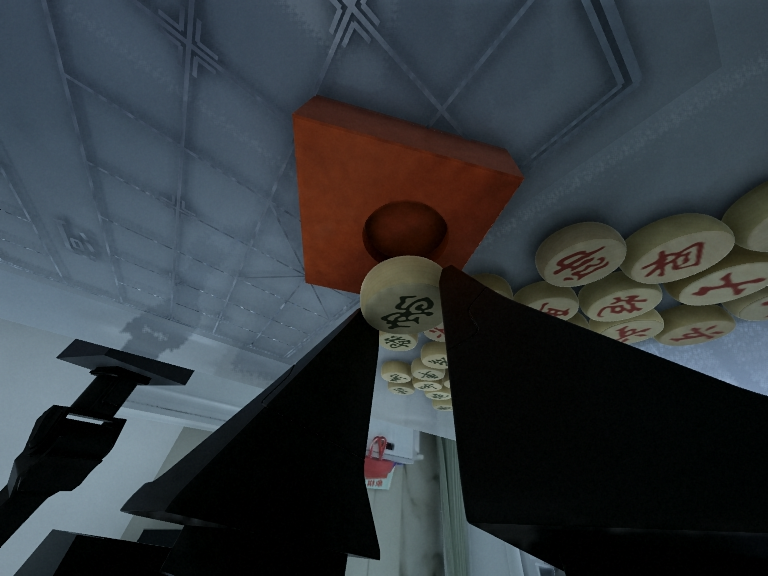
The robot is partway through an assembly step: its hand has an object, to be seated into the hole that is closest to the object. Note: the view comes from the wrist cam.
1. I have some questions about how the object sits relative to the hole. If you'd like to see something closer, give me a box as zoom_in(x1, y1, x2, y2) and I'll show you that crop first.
zoom_in(310, 160, 480, 330)
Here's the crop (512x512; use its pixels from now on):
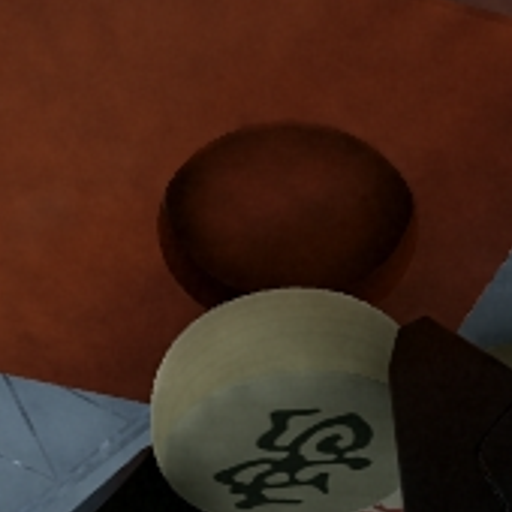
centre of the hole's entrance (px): (285, 241)
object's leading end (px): (285, 380)
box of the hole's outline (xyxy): [157, 121, 417, 332]
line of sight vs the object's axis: 49.0°
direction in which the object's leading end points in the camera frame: [-0.03, -0.75, 0.66]

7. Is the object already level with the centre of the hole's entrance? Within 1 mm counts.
no
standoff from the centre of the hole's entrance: 18 mm
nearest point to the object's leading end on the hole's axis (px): (279, 331)
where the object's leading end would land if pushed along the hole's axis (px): (290, 291)

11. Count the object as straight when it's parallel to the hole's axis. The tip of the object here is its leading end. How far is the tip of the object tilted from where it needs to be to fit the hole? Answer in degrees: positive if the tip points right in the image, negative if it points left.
-7.3°

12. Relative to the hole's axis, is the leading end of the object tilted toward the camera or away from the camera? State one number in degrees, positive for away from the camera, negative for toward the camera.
0.7

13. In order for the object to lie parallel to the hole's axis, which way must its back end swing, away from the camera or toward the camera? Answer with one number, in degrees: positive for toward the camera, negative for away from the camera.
-0.7

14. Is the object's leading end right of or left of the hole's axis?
right

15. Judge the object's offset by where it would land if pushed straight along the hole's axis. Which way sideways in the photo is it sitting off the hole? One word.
right

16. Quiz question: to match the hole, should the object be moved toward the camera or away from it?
Toward it
